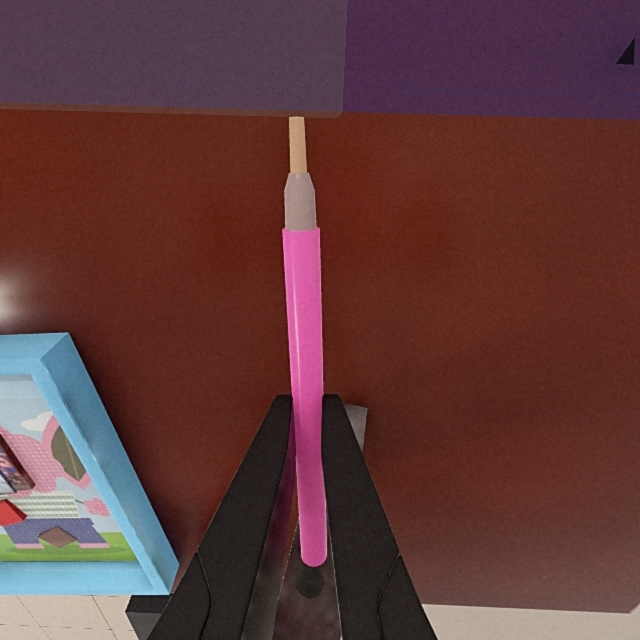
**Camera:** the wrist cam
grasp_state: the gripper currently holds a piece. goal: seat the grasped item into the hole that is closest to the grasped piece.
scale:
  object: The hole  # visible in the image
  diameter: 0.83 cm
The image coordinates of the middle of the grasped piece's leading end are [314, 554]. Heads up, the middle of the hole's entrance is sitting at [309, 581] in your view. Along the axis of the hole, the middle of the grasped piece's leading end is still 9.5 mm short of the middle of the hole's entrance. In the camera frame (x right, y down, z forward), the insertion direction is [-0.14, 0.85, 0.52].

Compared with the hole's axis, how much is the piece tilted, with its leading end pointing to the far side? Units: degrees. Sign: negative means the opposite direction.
-7
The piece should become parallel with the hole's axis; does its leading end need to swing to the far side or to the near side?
far side
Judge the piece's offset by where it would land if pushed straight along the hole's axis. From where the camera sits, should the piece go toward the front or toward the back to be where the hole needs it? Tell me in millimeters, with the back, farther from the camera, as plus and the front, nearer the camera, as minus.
-2.6 mm
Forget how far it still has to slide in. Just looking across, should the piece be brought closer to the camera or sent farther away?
closer
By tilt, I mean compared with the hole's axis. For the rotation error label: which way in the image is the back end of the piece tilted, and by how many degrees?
Left, 11°
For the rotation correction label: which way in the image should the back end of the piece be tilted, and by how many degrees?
Right, 11°
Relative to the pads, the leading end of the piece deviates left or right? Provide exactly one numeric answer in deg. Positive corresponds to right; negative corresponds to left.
0
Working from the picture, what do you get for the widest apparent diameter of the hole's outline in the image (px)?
32
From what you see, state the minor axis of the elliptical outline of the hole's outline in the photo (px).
29
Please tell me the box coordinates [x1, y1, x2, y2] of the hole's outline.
[295, 566, 324, 598]
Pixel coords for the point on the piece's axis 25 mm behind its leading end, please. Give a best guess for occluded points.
[311, 484]
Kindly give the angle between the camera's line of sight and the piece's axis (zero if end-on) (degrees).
37
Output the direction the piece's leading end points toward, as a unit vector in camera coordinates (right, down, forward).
[0.02, 0.93, 0.37]
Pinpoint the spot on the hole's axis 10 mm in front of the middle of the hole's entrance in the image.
[314, 563]
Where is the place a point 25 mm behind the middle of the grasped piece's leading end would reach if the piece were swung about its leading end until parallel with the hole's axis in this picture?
[327, 500]
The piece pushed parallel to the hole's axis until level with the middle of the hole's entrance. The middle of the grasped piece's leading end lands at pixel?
[309, 571]
